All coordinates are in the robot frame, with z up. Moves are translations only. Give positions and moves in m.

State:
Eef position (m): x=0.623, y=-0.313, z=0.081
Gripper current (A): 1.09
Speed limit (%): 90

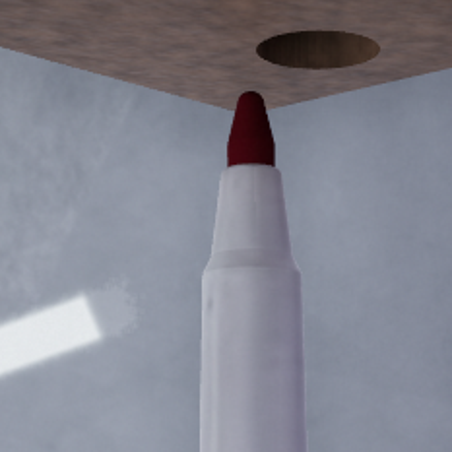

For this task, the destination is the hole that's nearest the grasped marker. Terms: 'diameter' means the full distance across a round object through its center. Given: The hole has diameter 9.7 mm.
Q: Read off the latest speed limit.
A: 90%
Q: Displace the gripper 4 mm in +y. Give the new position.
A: x=0.623, y=-0.309, z=0.081
